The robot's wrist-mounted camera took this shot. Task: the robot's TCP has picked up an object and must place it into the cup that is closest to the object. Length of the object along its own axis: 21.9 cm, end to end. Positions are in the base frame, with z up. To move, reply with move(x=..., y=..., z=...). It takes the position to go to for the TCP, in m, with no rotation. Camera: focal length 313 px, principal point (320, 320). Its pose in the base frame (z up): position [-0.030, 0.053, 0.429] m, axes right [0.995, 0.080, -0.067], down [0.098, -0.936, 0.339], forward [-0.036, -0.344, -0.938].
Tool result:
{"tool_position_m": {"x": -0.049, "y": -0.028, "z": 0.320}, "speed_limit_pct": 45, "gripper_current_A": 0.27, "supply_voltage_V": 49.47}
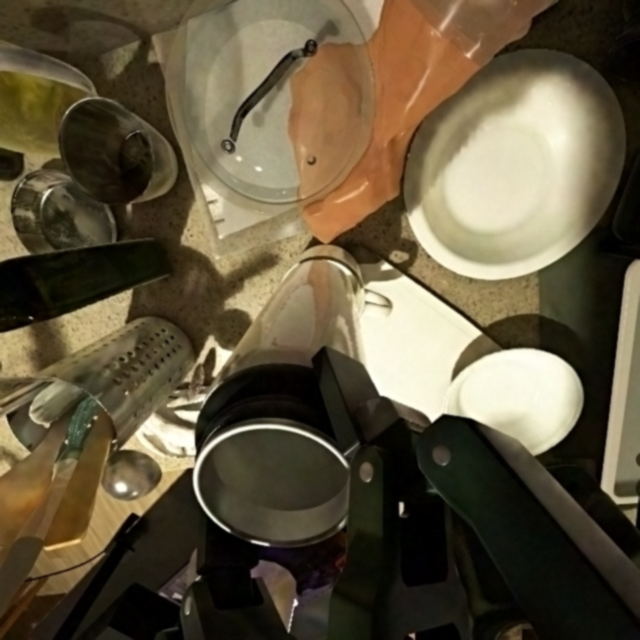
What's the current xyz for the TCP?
{"x": -0.049, "y": -0.028, "z": 0.320}
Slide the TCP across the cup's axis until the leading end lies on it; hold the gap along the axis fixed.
move(x=-0.046, y=-0.040, z=0.320)
